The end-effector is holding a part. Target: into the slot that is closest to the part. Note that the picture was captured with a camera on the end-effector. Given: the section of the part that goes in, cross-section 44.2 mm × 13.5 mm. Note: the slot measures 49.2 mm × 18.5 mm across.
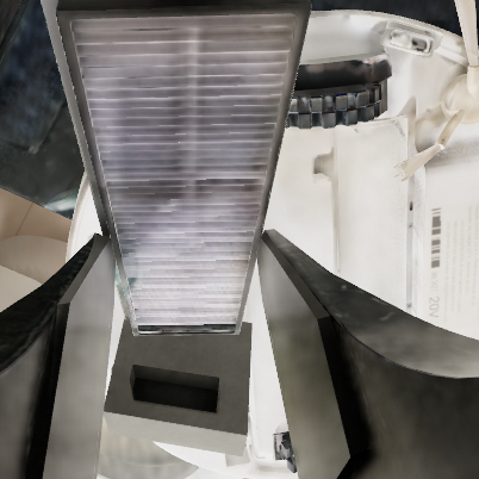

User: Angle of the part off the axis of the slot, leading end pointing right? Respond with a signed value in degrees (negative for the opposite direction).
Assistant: 0
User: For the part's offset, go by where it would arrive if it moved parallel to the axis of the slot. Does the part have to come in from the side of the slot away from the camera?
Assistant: No
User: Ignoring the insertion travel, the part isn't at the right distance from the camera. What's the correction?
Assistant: Move it farther from the camera.
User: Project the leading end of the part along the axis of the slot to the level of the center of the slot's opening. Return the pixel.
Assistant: (184, 409)
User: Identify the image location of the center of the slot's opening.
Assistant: (173, 387)
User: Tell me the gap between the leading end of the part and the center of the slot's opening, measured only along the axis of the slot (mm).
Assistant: 103.1 mm
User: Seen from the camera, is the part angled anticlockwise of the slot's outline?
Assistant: Yes
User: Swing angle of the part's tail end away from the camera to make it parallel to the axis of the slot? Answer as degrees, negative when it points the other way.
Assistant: 5
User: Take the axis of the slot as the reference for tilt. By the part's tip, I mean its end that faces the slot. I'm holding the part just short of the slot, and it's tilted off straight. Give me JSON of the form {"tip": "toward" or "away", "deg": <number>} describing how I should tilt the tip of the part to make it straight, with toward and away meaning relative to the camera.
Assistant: {"tip": "toward", "deg": 5}
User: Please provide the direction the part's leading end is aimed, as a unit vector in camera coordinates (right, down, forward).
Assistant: [0.03, 0.65, 0.76]
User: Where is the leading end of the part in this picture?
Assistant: (180, 319)
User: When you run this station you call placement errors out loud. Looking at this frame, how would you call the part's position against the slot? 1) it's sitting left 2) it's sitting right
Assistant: 2
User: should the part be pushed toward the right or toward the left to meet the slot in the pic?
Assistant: toward the left
